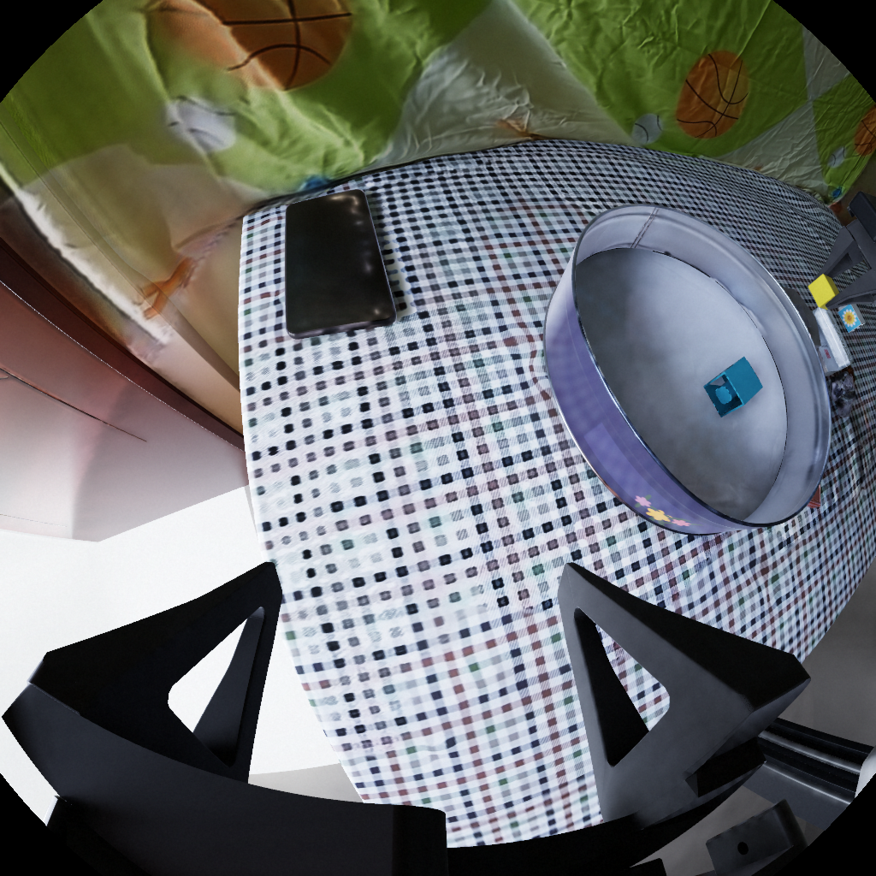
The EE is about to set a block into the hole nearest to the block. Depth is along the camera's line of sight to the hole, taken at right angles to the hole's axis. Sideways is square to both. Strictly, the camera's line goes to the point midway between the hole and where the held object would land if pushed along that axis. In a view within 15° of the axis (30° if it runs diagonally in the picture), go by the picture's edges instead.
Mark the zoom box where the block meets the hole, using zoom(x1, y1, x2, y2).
zoom(750, 250, 850, 350)
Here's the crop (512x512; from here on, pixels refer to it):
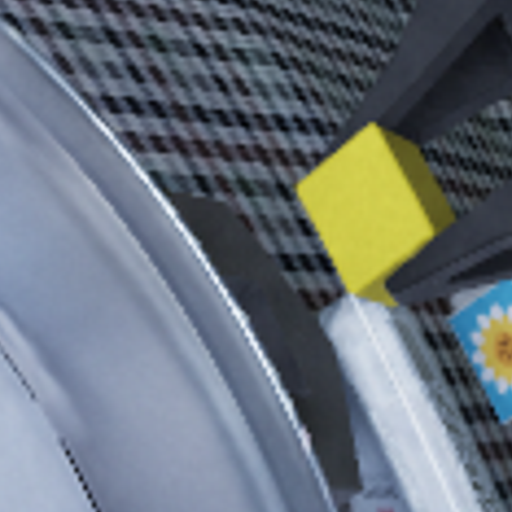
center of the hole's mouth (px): (256, 334)
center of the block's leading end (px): (343, 249)
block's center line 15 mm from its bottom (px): (388, 214)
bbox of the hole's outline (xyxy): [197, 270, 313, 397]
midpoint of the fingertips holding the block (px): (358, 234)
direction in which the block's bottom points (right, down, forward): [-0.10, 0.29, 0.95]
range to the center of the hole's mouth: 51.2 cm
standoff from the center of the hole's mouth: 33 mm
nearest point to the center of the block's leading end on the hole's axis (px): (349, 261)
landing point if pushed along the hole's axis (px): (251, 322)
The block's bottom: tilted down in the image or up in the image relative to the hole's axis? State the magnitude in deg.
1 deg up
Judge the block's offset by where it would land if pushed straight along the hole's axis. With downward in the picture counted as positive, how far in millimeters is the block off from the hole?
-3 mm
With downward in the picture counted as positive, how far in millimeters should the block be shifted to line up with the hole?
+3 mm
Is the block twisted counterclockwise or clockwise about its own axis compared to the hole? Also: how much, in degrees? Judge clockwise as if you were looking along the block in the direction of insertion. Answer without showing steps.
0 deg
